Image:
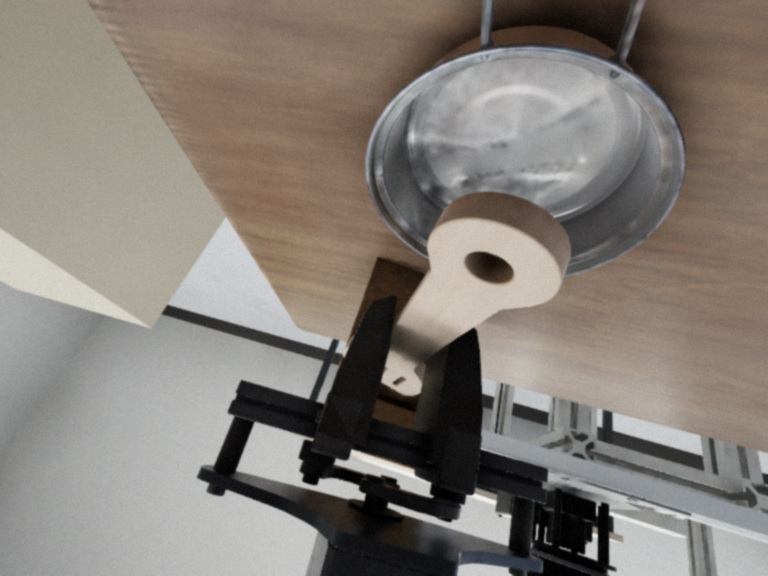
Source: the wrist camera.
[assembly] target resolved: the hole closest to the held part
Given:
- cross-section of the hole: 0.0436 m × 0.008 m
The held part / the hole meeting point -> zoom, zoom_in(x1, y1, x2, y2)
zoom_in(190, 170, 500, 480)
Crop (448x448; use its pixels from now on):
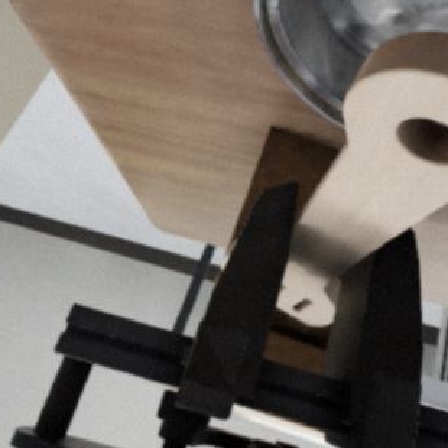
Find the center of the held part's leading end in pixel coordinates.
[270, 293]
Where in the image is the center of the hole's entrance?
[286, 325]
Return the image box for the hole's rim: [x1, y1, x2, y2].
[228, 296, 342, 354]
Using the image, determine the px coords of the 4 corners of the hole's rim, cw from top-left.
[235, 296], [342, 333], [337, 354], [228, 317]
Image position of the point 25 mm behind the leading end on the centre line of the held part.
[282, 281]
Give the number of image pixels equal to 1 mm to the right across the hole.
2.6
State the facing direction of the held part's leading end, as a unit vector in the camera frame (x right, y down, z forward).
[-0.17, 0.37, 0.91]
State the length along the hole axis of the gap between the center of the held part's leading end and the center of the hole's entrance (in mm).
5 mm
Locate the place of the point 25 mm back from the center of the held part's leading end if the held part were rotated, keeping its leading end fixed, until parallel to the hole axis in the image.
[284, 276]
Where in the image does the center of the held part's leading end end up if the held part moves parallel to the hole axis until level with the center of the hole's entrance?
[268, 296]
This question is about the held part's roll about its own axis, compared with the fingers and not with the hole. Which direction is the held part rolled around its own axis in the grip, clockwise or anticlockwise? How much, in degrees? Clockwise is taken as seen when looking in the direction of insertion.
Clockwise, 13 degrees
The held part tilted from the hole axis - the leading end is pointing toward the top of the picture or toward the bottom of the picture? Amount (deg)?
Up, 4 degrees
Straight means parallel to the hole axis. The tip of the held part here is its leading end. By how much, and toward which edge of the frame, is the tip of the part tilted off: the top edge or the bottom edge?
4° toward the top edge
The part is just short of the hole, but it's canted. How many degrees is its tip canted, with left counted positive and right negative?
-2°
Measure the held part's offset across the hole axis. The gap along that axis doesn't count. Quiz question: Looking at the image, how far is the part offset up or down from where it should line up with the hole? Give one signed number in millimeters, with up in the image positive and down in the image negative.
+11 mm
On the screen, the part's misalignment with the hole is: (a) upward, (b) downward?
(a) upward
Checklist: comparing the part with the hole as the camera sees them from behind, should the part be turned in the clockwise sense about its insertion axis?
No
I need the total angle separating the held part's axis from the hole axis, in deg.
4 degrees
